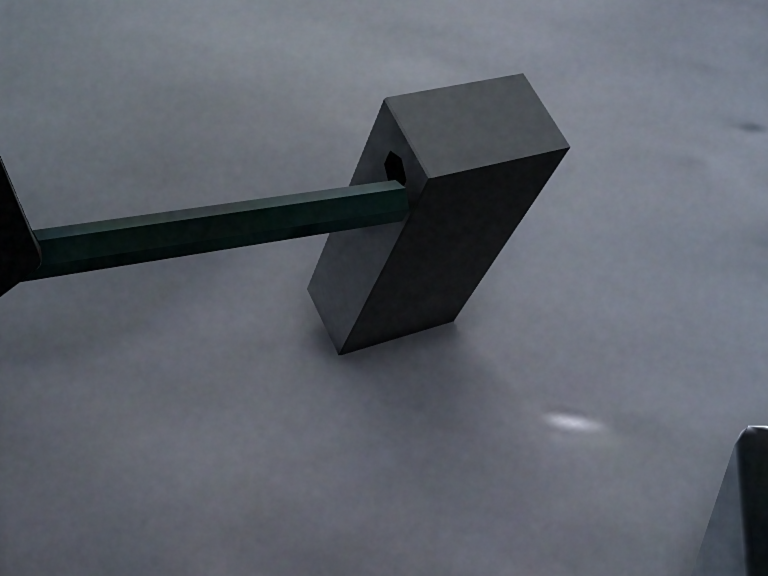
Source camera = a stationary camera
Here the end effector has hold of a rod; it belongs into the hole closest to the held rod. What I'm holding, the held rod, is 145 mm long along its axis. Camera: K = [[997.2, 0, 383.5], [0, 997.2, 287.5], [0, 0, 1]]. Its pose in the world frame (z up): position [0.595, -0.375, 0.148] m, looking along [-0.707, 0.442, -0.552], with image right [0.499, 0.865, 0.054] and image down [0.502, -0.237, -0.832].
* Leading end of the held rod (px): (399, 200)
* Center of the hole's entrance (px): (395, 171)
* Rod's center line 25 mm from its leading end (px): (277, 218)
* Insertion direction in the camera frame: [0.86, -0.24, 0.44]
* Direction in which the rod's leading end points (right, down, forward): [0.88, -0.17, 0.44]
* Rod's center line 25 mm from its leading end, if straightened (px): (280, 228)
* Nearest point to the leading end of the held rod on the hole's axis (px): (382, 174)

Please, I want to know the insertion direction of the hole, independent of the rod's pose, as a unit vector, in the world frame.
[0.00, 1.00, 0.00]

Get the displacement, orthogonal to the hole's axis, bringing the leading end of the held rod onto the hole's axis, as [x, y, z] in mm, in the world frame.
[-6.8, 0.0, 2.3]

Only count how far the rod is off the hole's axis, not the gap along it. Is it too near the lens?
Yes

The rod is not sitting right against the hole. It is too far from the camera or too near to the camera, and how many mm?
Too near to the camera, by 5 mm.

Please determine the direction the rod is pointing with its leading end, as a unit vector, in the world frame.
[0.05, 1.00, -0.05]

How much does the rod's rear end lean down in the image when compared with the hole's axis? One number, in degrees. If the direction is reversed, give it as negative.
-4

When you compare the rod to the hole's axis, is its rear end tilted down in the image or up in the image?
Up

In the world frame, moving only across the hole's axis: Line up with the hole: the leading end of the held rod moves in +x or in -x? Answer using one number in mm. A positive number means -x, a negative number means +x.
7

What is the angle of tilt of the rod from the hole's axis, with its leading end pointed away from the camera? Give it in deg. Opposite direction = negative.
-1

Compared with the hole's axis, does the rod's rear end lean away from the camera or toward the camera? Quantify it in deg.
1° away
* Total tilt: 4°
